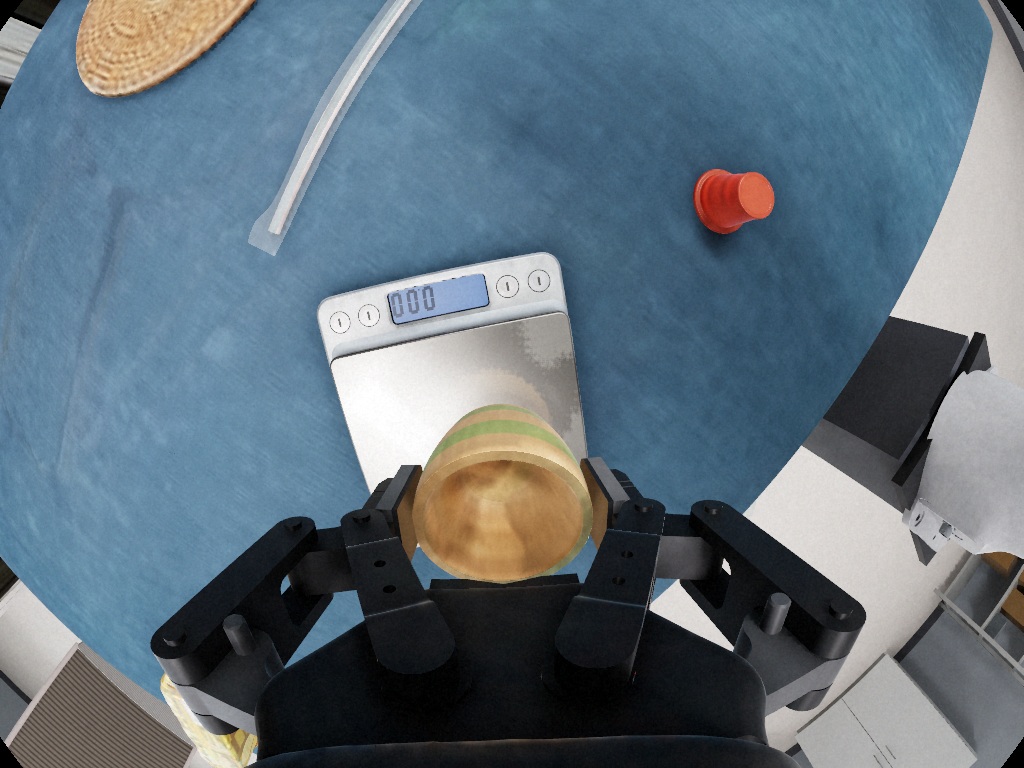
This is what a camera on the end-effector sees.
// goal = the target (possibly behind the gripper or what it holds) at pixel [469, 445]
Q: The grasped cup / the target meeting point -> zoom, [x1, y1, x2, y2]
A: [160, 130, 730, 700]
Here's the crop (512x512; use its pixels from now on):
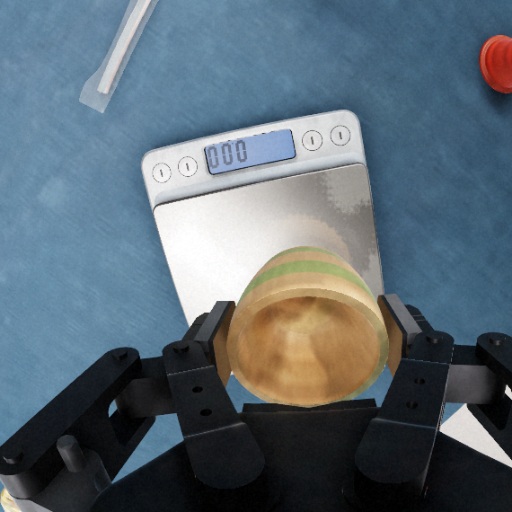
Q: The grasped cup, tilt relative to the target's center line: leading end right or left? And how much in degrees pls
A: right, 4 degrees
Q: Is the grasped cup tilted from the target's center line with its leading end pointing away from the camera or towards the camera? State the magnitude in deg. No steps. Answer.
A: towards, 5 degrees
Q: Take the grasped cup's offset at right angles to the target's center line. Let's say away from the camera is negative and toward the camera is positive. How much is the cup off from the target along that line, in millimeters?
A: -2.9 mm
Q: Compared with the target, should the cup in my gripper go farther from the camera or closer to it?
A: It should go closer to the camera.
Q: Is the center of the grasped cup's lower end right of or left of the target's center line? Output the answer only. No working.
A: right
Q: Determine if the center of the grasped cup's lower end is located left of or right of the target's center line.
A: right
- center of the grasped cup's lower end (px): (306, 292)
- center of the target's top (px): (278, 283)
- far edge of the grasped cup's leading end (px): (309, 333)
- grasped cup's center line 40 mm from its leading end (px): (308, 348)
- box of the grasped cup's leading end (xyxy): [254, 244, 357, 333]
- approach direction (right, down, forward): [-0.10, -0.28, 0.96]
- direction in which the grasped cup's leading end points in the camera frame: [-0.04, -0.37, 0.93]
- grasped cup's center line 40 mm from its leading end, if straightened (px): (314, 339)
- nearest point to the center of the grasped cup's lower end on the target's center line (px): (278, 289)
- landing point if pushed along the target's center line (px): (305, 286)
